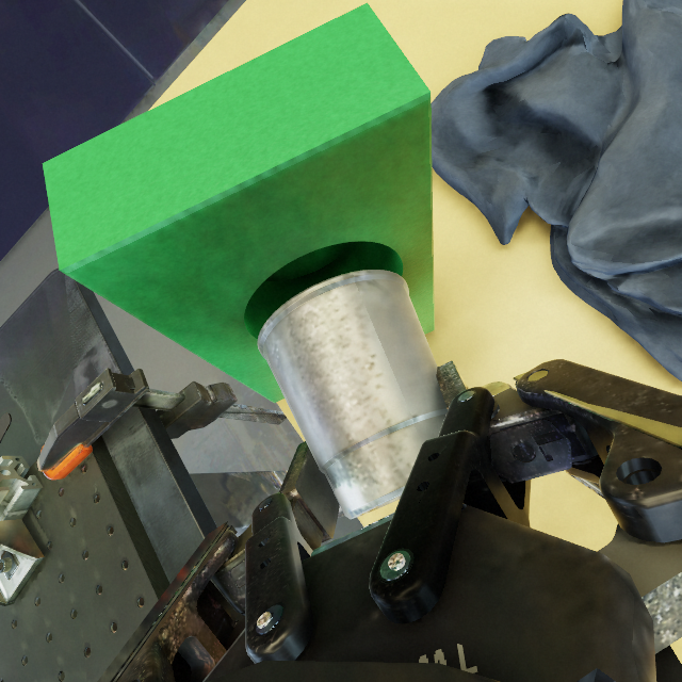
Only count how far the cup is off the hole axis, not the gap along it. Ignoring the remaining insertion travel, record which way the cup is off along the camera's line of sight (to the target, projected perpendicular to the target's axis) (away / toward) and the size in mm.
Away, 4.7 mm
